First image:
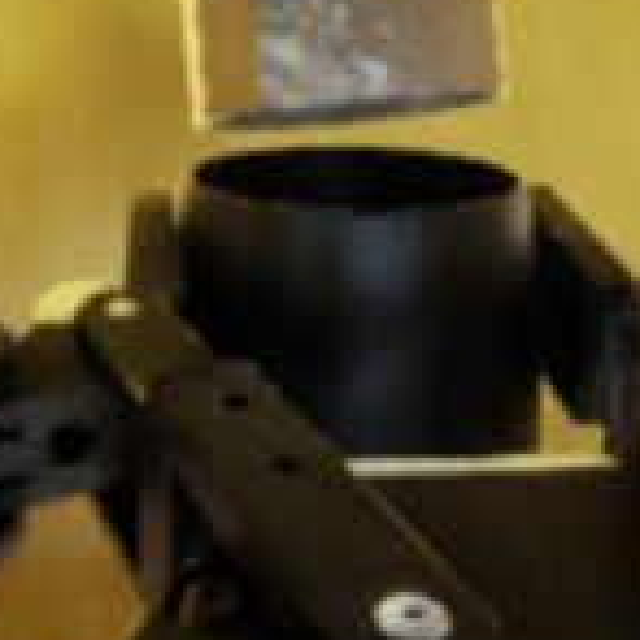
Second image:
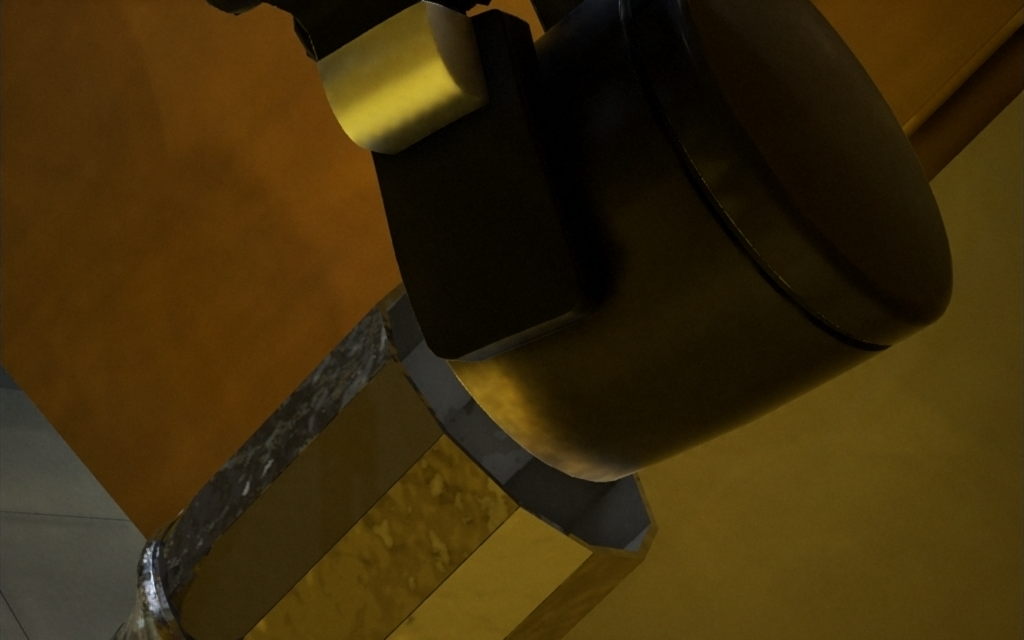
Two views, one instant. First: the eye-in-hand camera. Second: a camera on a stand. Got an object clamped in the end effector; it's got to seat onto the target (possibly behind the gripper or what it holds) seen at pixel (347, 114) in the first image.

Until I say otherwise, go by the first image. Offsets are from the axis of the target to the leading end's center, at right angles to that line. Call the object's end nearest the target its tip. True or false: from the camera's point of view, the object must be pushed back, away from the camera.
True
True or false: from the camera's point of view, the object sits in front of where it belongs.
True
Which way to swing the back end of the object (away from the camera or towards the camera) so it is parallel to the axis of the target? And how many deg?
Towards, 13°
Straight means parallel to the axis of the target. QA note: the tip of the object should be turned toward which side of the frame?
Left
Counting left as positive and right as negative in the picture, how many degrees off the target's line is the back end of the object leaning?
7°
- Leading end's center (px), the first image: (350, 171)
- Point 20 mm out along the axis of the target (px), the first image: (360, 236)
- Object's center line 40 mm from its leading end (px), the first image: (347, 417)
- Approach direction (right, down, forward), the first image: [-0.09, -0.99, 0.07]
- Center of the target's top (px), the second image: (522, 418)
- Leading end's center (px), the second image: (520, 315)
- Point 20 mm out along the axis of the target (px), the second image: (623, 316)
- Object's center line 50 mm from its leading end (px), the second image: (822, 118)
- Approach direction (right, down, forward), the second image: [-0.66, 0.68, 0.30]
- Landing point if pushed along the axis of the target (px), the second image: (472, 364)
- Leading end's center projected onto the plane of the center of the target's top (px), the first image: (344, 109)
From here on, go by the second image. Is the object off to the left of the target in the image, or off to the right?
It's off to the left.
